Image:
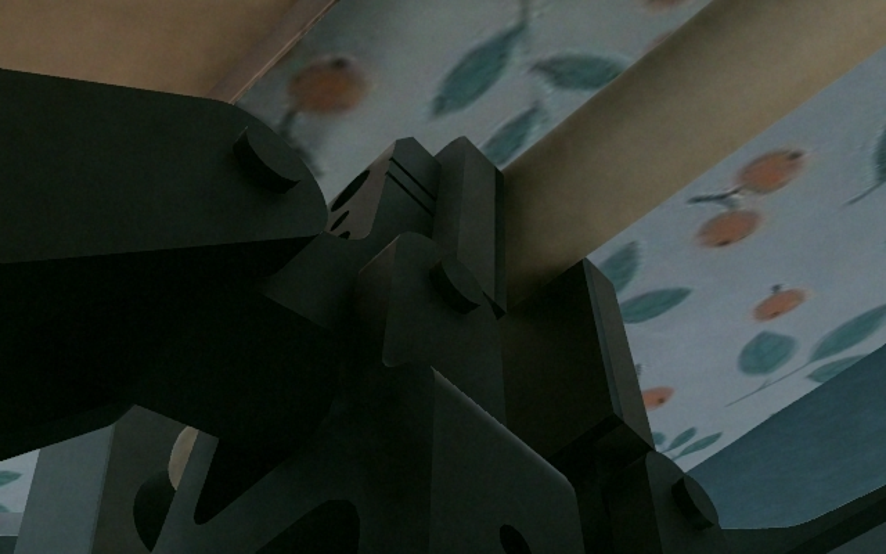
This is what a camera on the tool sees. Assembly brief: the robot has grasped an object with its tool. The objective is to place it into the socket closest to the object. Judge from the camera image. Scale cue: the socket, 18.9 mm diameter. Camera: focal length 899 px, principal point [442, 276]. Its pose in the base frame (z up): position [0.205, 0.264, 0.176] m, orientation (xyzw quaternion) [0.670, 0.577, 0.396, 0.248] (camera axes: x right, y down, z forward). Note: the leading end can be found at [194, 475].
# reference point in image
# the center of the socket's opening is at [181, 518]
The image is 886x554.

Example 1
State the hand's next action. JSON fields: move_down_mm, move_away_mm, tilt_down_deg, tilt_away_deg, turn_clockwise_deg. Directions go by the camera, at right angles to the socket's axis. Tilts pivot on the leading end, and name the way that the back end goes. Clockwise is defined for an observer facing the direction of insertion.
{"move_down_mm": 4.6, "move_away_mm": 3.3, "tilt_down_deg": -1, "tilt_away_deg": 0, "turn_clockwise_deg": 0}

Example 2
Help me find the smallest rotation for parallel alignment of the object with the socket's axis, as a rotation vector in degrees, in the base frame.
[0, 0, 0]

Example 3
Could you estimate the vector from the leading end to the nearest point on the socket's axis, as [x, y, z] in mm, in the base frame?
[4.0, 3.7, 1.5]

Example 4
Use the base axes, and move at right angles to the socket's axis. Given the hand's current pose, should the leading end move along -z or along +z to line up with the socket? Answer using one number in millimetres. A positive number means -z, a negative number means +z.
-1.5

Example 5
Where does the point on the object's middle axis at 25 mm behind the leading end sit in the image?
[286, 405]

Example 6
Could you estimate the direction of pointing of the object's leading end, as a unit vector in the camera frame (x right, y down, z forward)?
[-0.70, 0.54, 0.47]

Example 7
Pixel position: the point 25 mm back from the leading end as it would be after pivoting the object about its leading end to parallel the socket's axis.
[285, 403]

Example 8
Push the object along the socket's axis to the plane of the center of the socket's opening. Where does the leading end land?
[153, 507]
